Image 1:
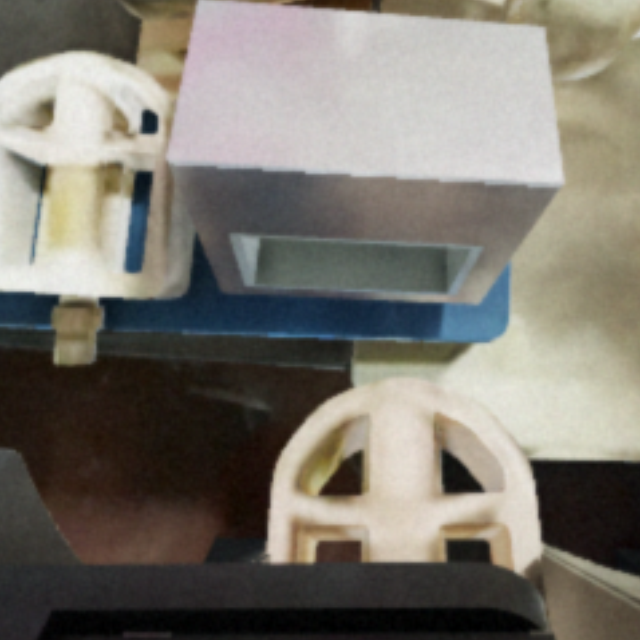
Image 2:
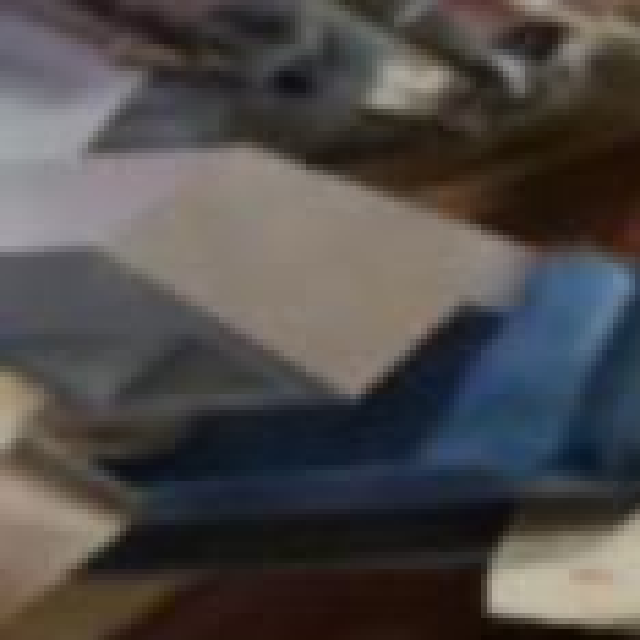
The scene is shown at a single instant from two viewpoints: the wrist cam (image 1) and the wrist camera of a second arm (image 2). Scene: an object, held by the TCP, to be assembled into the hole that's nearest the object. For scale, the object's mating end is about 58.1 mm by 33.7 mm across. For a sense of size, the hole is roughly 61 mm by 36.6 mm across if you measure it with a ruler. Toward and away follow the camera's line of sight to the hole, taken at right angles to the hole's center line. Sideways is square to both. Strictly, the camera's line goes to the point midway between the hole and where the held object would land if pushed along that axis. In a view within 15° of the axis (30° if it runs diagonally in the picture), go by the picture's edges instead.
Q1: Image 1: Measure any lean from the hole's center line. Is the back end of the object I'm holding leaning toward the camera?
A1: Yes.

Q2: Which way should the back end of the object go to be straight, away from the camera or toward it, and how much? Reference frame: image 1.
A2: Away from the camera, 6 degrees.

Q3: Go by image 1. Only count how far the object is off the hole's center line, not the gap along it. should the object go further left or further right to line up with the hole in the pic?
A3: further left
